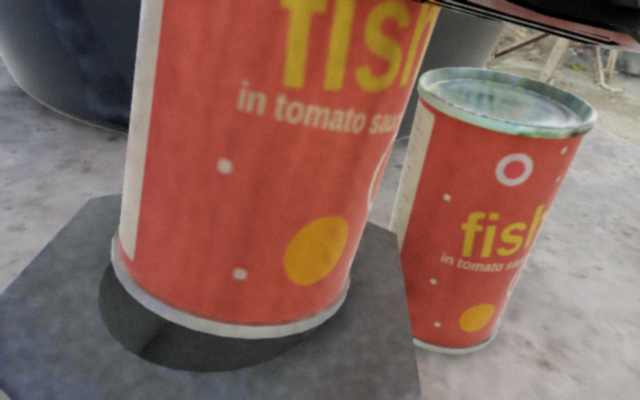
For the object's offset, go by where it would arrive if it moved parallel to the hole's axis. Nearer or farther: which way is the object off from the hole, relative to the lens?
Nearer

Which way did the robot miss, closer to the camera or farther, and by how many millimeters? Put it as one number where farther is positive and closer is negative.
-3.0 mm

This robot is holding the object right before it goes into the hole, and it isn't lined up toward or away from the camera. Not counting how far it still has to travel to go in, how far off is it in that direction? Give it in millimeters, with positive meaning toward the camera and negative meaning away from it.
+3.0 mm

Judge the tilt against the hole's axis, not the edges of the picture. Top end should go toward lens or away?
toward

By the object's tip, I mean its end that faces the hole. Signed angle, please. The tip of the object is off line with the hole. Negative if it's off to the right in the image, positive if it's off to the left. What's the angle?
11°

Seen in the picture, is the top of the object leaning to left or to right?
right

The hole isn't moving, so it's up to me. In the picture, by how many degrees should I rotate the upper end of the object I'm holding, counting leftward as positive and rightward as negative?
11°

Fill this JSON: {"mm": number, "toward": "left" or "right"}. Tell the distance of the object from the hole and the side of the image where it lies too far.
{"mm": 3.4, "toward": "right"}
